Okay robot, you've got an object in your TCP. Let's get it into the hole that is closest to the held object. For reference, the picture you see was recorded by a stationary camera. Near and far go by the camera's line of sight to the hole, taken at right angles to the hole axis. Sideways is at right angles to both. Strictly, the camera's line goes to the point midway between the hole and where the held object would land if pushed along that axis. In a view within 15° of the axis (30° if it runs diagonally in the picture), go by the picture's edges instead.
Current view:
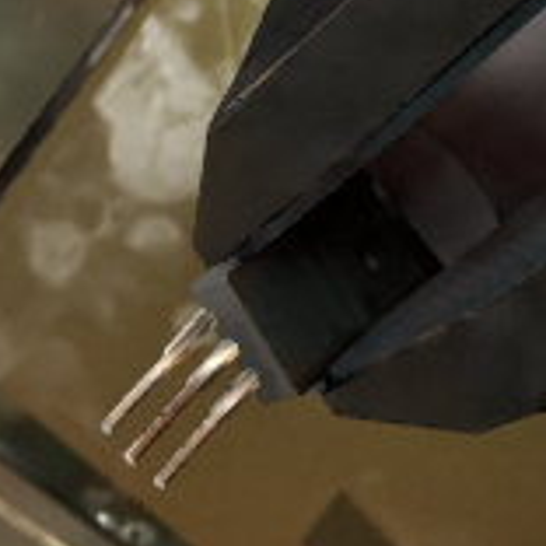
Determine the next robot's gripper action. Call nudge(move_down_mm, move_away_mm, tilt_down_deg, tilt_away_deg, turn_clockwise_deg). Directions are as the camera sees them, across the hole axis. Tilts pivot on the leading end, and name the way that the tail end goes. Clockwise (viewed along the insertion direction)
nudge(0.2, -0.2, 0, 0, -13)
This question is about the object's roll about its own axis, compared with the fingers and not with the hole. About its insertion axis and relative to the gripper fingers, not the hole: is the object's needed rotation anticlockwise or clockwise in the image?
anticlockwise
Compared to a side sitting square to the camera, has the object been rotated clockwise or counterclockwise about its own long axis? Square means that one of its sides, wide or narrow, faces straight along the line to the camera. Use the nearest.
Clockwise
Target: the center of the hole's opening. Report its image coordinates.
(385, 228)
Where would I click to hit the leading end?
(377, 231)
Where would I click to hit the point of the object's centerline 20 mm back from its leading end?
(225, 371)
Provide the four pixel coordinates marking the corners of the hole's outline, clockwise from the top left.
(317, 178), (351, 152), (455, 278), (419, 302)
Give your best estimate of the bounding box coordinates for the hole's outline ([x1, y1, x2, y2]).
[317, 152, 455, 302]
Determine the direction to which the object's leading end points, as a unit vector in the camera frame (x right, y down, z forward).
[0.58, -0.57, 0.57]
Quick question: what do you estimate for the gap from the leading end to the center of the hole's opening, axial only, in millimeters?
1
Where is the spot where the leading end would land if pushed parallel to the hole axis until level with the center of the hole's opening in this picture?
(382, 227)
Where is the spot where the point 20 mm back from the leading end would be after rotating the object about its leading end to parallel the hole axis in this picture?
(227, 372)
